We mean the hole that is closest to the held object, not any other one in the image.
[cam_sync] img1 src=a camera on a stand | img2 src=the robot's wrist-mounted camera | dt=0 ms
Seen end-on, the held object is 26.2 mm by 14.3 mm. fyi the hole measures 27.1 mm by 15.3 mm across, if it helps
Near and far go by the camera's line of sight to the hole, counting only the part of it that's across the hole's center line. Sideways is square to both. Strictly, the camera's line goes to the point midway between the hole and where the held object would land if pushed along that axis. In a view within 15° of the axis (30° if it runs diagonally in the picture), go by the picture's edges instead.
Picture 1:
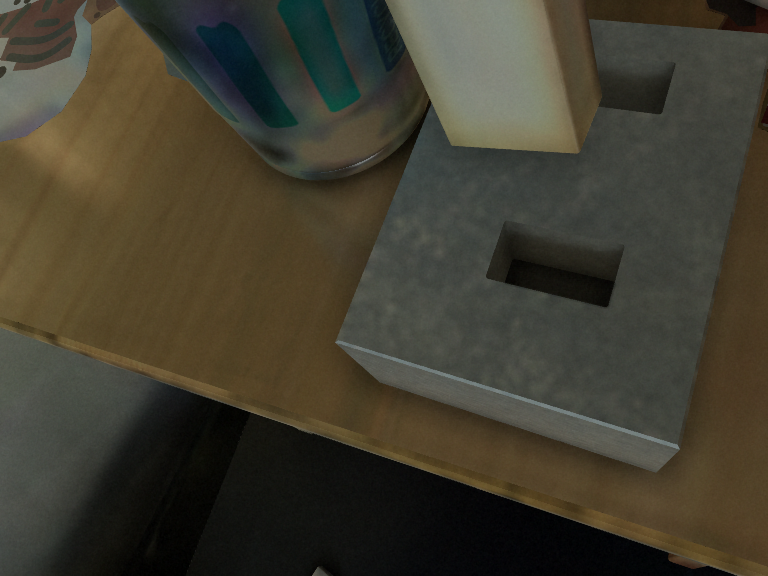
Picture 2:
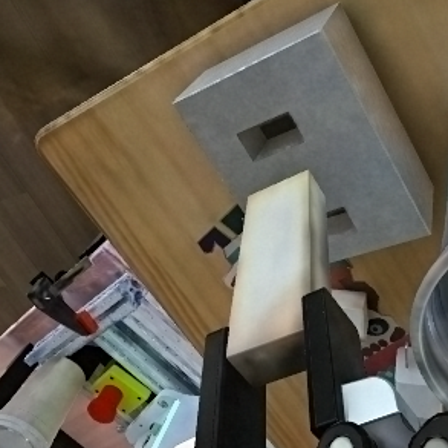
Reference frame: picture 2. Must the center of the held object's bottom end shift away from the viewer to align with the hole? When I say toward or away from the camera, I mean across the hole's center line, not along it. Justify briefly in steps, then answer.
Picture 2: leading end at (286, 196), hole at (270, 137)
Picture 1: leading end at (524, 122), hole at (553, 261)
Let g be the gap along the axis, d the offset away from picture 2's camera, and s the offset to the right in picture 2
s ≈ 16.7 mm
In picture 2 it looks 15.9 mm out along the axis: 0.53 g + 0.84 d - 0.06 s = 15.9
In picture 1 it looks -3.9 mm across the axis (right is positive): 0.96 d - 0.29 s = -3.9
Solving: g = 30.3 mm, d = 1.0 mm
Answer: no

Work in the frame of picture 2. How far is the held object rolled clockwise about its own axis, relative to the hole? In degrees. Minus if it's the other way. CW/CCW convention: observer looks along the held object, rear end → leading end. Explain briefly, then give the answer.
Across its leading end, its midline runs from (256, 209) to (317, 183)
Matched to the hole, that would run from (257, 210) to (316, 182)
So it's rolled about 2° clockwise
Answer: 2

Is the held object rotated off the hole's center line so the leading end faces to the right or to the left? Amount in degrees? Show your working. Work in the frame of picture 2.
Leading end at (286, 196)
50 mm back along its center line: (282, 290)
If it were straight, that would be at (245, 286)
The difference has a component of 34.3 px to the right
At about 3.31 px/mm, that's 34.3 / 3.31 = 10.4 mm
Its rear end leans asin(10.4 / 50) = 12° that way, so its leading end points to the left
Answer: 12° left
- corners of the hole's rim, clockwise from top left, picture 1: (504, 220), (625, 244), (607, 307), (485, 278)
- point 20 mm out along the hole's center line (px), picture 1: (551, 219)
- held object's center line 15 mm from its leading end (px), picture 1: (504, 61)
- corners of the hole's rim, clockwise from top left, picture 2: (235, 134), (288, 111), (306, 141), (253, 162)
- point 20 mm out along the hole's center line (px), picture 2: (256, 161)
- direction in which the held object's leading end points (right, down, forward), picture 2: [0.03, -0.49, 0.87]
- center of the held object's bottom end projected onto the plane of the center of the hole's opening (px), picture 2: (304, 158)
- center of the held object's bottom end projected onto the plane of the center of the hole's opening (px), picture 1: (532, 199)
